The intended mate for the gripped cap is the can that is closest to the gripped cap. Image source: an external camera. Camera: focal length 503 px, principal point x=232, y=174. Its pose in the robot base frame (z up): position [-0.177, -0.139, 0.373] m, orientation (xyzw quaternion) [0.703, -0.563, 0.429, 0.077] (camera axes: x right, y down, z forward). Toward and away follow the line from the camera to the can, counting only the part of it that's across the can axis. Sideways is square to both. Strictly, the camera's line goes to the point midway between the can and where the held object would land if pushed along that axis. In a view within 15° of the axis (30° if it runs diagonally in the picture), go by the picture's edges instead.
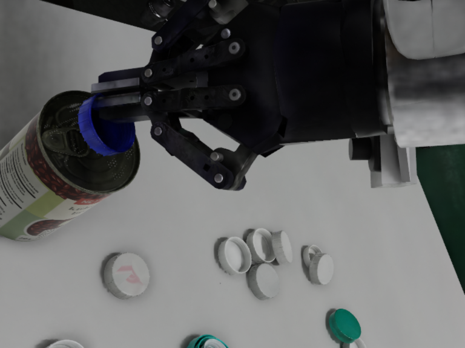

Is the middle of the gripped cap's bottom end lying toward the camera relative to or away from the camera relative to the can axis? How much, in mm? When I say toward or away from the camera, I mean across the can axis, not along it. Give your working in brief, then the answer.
Leading end at x=100, y=127, can at x=93, y=140
Gap along the axis ≈ 15.3 mm
Pushed straight in, it lands at x=88, y=137
Its miss has a component of 1.5 px toward the camera
Scale that way ≈ 1.16 px/mm
Offset = 1.5 / 1.16 = 1.3 mm
Answer: 1.3 mm toward
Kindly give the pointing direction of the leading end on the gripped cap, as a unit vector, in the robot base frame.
[0.04, 0.24, -0.97]
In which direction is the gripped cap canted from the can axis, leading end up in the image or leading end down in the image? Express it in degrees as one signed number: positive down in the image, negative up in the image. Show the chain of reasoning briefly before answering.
Leading end at x=100, y=127
10 mm back along its center line: x=111, y=122
If it were straight, that would be at x=108, y=120
The difference has a component of 3.7 px down in the image
At about 1.63 px/mm, that's 3.7 / 1.63 = 2.3 mm
Its back end leans asin(2.3 / 10) = 13° that way, so its leading end points up in the image
Answer: -13
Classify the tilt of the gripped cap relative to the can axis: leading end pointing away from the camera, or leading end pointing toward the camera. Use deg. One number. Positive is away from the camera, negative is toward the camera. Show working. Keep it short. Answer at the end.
Leading end at x=100, y=127
10 mm back along its center line: x=111, y=122
If it were straight, that would be at x=108, y=120
The difference has a component of 1.1 px away from the camera
At about 1.16 px/mm, that's 1.1 / 1.16 = 0.9 mm
Its back end leans asin(0.9 / 10) = 5° that way, so its leading end points toward the camera
Answer: -5
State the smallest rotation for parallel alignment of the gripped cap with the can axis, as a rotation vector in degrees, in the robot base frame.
[-14, 2, 0]
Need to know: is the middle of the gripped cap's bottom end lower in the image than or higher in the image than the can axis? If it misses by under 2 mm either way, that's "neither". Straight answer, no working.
Higher
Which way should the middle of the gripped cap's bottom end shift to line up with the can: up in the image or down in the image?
Down
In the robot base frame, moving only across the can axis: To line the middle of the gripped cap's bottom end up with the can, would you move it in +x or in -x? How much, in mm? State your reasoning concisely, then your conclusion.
Move down in the image ≈ 3.7 mm, along [-0.53, -0.85, 0.00]
Move away from the camera ≈ 1.3 mm, along [0.85, -0.53, 0.00]
x: 3.7 × -0.53 + 1.3 × 0.85 = -0.9 mm
Answer: 0.9 mm -x
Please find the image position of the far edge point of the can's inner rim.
x=123, y=115
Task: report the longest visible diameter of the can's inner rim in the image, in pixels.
113
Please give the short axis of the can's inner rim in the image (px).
84
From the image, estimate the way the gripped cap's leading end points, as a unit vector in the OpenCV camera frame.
[-0.84, 0.24, 0.48]
